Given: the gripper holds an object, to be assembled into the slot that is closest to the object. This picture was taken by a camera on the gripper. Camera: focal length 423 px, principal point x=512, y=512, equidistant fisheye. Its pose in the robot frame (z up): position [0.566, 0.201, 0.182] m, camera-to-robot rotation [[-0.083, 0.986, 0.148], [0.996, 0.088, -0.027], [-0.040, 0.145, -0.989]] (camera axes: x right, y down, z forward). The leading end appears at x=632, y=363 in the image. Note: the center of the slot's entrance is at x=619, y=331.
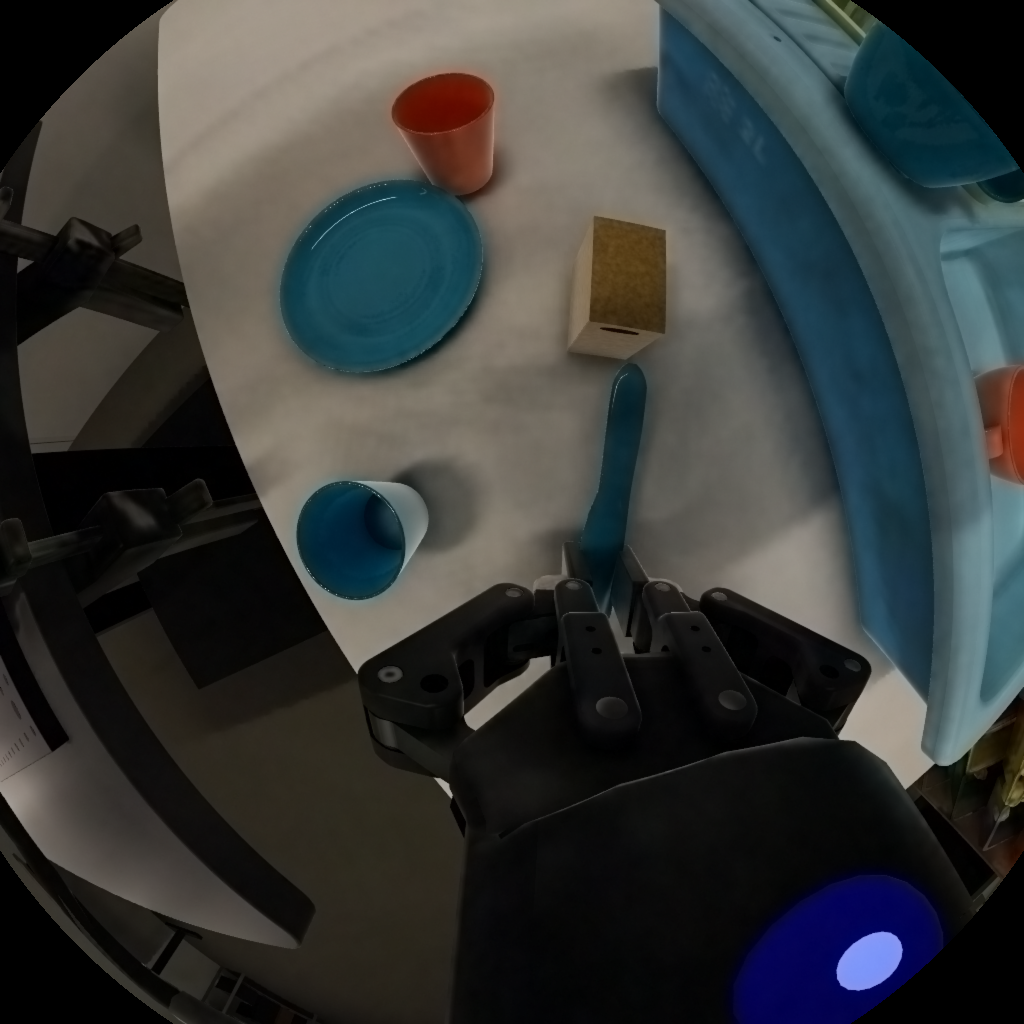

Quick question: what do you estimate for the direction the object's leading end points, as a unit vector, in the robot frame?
[-0.98, 0.00, 0.19]
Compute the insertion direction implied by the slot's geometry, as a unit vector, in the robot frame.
[-1.00, 0.00, 0.00]
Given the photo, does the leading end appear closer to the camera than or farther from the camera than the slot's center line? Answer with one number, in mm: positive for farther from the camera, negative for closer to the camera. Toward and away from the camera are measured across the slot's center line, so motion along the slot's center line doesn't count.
4.2
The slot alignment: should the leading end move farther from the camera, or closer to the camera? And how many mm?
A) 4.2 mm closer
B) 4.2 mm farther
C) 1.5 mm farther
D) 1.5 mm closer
A
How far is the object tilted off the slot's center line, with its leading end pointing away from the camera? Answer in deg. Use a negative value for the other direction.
-10.7
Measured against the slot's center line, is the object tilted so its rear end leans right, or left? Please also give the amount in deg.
2.5° left
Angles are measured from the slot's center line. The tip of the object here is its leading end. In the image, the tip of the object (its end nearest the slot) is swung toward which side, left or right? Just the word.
right
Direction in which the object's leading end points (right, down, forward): [0.08, -0.94, -0.33]
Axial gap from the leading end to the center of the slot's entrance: 10.3 mm
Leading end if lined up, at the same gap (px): x=618, y=359
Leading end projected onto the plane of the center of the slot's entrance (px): x=633, y=335
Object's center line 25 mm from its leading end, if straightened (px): x=627, y=434
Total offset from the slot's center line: 6.4 mm
